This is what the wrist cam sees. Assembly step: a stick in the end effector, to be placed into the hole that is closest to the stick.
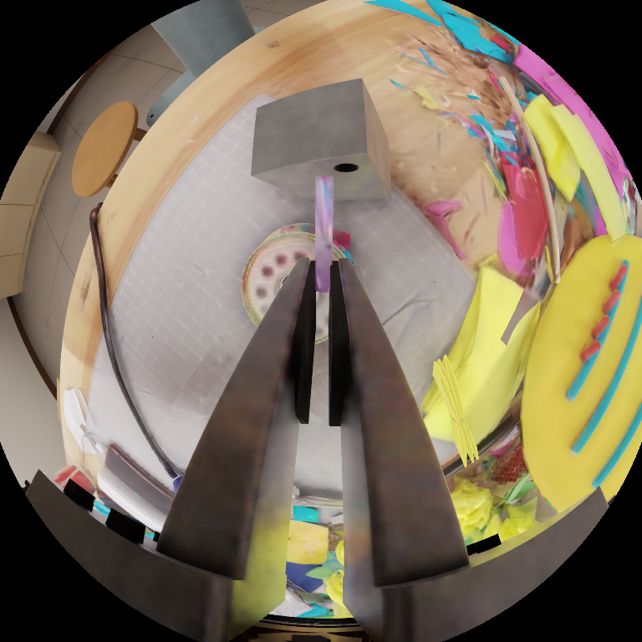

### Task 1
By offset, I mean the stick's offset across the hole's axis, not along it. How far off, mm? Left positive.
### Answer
7 mm
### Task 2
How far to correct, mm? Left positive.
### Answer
-7 mm
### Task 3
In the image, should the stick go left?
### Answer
No
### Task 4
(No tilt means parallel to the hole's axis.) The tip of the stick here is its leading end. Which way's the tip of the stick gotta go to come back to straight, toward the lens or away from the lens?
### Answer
Away
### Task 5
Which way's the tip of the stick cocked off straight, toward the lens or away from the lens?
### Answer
Toward
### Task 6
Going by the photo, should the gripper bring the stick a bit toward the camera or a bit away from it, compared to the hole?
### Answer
A bit away from the camera, 3 mm.
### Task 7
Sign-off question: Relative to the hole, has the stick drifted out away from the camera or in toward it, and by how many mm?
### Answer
In toward the camera, 3 mm
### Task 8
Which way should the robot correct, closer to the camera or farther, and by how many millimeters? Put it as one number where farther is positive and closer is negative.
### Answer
+3 mm
